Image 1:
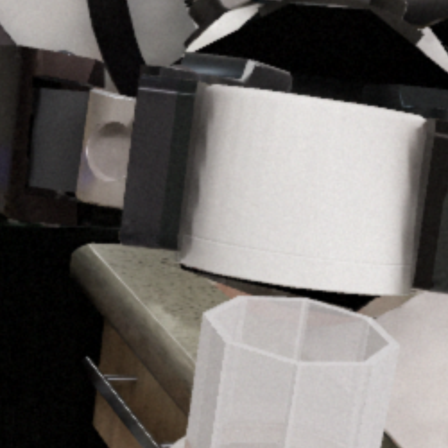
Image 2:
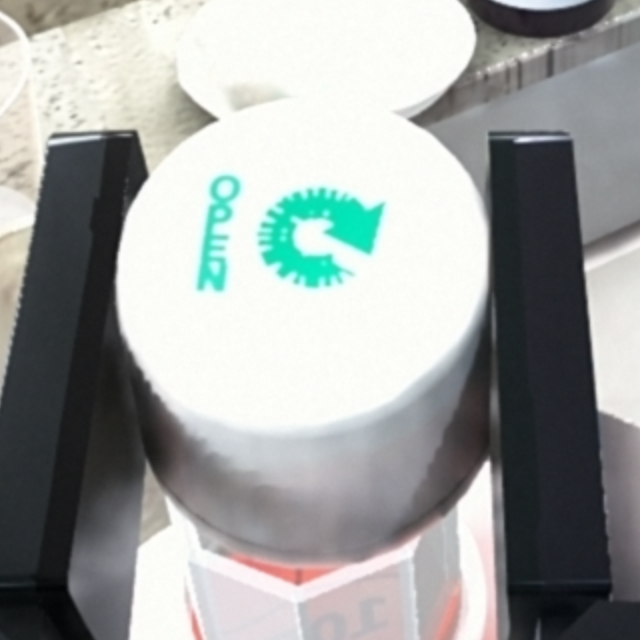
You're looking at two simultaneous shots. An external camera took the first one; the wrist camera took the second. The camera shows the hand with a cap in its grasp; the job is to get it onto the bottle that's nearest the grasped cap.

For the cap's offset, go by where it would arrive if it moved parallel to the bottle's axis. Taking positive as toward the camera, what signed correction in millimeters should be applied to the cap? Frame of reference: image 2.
+2 mm
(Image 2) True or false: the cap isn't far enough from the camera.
False
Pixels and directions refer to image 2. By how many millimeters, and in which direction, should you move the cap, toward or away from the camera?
2 mm toward the camera
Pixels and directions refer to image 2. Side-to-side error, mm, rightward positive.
2 mm
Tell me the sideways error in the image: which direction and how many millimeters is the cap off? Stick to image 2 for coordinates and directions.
Right, 2 mm
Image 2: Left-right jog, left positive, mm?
2 mm
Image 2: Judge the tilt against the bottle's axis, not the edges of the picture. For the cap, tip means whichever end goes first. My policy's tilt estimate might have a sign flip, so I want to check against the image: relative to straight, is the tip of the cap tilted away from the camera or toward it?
The tip is tilted away from the camera.
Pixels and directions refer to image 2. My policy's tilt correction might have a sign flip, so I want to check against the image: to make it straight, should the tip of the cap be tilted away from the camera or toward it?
The tip should be tilted toward the camera.
